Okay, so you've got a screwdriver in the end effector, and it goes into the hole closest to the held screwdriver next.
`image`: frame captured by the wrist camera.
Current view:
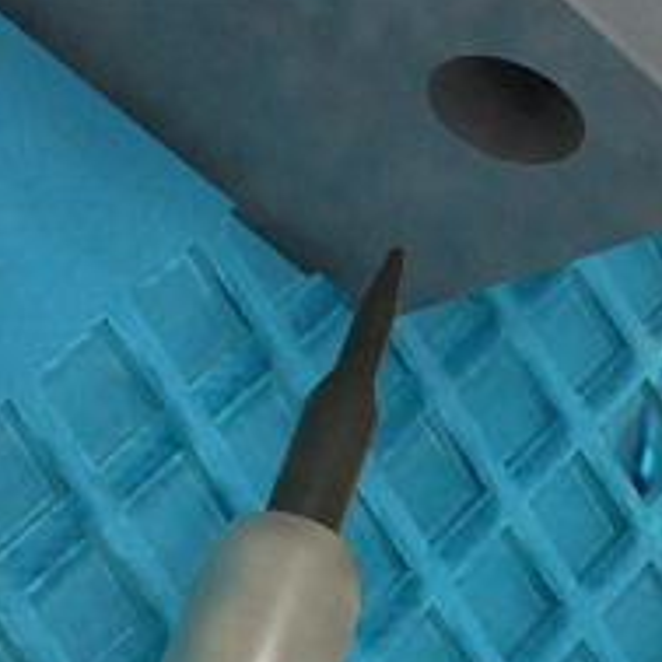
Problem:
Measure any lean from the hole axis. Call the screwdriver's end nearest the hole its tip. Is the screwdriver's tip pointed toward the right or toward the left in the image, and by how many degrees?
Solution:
Toward the left, 3°
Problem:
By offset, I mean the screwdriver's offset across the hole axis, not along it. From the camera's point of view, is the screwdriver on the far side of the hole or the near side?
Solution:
The far side
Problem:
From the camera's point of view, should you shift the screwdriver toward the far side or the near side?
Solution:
The near side
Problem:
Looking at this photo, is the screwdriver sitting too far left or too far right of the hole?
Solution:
It's sitting too far left.
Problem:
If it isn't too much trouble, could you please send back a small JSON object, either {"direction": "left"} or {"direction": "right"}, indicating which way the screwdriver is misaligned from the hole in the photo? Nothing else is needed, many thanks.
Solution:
{"direction": "left"}
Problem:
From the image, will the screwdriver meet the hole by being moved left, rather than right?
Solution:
No
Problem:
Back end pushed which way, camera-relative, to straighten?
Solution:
Away from the camera.
